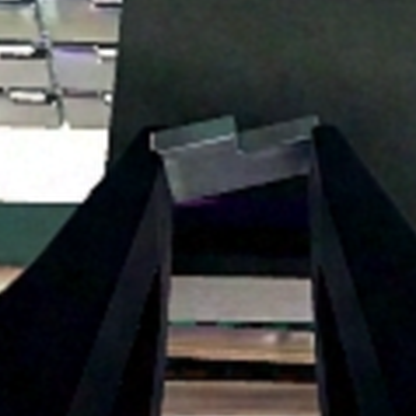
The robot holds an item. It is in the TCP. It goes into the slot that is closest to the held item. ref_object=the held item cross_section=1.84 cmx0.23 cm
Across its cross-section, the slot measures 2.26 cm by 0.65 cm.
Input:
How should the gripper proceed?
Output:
Swing the item's tail end 2.7° right and 4.0° away from the camera, pivoting on its leading end. Roll it 12.9° clockwise, as seen from its tail end. Move the item 2.6 mm right and 1.9 mm towards the camera. Then push it straight in.

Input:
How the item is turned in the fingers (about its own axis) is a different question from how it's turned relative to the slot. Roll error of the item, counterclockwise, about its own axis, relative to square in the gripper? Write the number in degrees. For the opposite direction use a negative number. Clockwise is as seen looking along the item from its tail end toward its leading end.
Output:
+12.2

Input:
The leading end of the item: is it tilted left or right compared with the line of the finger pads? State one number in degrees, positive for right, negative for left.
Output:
+0.1
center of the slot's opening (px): (254, 226)
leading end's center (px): (241, 178)
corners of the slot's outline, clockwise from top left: (168, 198), (339, 202), (342, 254), (165, 251)
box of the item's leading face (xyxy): [165, 152, 316, 205]
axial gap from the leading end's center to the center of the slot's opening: 11.4 mm
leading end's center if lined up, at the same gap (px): (259, 198)
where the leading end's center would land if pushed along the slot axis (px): (237, 208)
